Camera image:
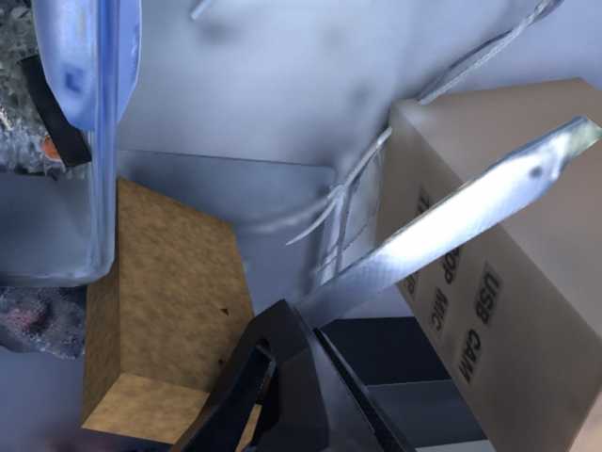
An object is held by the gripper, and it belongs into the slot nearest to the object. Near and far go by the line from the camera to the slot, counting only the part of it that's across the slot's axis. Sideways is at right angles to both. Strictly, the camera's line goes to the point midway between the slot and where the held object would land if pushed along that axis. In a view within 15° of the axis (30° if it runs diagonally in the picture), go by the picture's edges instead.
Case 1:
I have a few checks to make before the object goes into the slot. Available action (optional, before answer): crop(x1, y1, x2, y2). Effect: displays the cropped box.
crop(180, 250, 340, 410)
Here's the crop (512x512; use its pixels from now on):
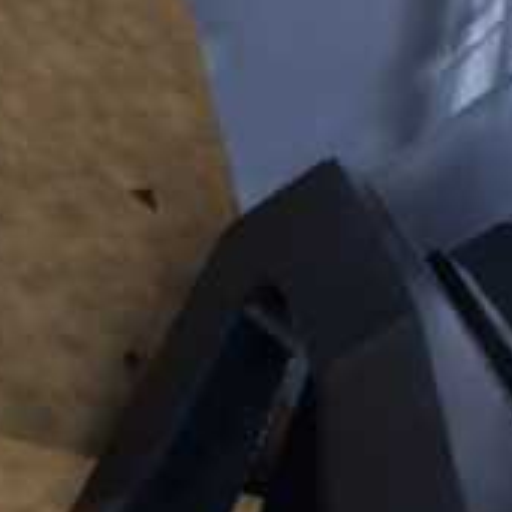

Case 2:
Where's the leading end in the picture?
(189, 354)

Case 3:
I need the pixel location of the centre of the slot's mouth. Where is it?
(183, 384)

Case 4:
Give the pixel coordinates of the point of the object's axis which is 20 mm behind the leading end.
(353, 250)

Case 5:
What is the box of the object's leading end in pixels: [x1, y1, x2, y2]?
[154, 319, 223, 389]

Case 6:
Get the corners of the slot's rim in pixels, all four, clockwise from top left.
(122, 350), (234, 380), (242, 417), (129, 387)

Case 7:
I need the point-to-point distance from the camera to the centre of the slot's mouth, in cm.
18.6 cm

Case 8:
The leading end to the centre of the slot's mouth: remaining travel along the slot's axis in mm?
1.1 mm

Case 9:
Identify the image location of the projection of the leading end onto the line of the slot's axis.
(189, 376)

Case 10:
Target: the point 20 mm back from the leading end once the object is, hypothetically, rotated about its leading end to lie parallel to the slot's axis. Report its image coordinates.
(309, 215)

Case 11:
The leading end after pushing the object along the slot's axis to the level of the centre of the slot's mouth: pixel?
(183, 362)

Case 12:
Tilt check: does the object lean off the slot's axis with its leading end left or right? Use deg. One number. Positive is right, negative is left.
-15

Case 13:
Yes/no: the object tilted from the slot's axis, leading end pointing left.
Yes

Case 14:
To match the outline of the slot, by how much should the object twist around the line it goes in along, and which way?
Anticlockwise, 13°.

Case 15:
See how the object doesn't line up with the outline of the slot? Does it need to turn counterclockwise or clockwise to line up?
counterclockwise

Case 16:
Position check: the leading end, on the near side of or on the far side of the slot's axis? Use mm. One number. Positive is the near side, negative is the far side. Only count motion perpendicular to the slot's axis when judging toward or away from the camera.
-2.5

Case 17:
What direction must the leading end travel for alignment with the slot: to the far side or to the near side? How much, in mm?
2.5 mm to the near side
